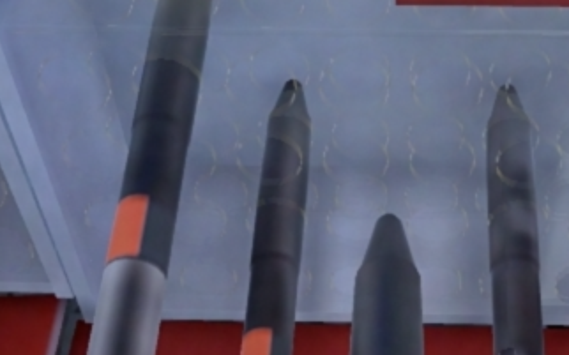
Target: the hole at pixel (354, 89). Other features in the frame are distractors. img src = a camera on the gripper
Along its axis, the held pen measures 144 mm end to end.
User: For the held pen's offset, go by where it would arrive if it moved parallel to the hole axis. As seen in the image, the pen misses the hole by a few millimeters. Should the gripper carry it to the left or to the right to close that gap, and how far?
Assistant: To the left, 6.6 mm
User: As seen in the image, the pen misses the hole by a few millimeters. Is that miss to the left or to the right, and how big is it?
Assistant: To the right, 6.6 mm
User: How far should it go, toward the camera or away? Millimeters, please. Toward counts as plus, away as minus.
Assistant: -3.2 mm
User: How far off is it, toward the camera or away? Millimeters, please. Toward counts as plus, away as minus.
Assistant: +3.2 mm
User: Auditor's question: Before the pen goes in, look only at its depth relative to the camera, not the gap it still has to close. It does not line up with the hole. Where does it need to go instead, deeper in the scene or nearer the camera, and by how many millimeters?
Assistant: Deeper in the scene, 3.2 mm
